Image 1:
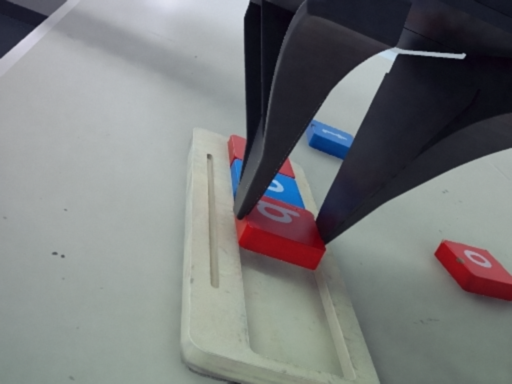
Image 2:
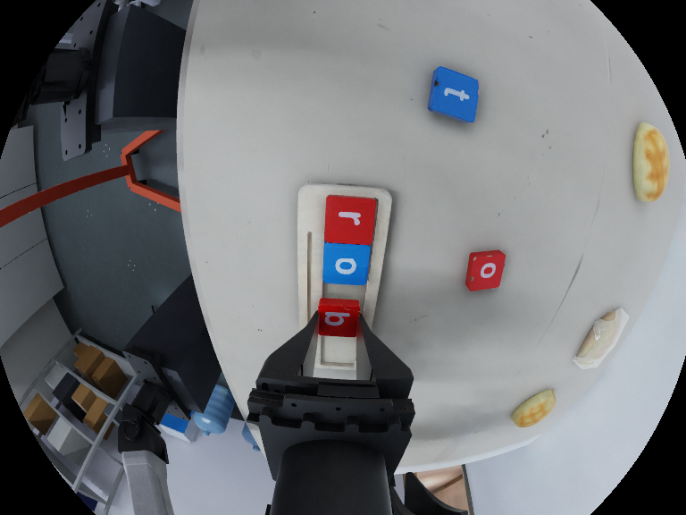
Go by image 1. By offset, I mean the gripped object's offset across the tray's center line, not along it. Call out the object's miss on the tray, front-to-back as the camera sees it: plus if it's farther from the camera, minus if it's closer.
+14.9 mm

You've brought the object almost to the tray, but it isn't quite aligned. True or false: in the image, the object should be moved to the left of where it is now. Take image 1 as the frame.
False
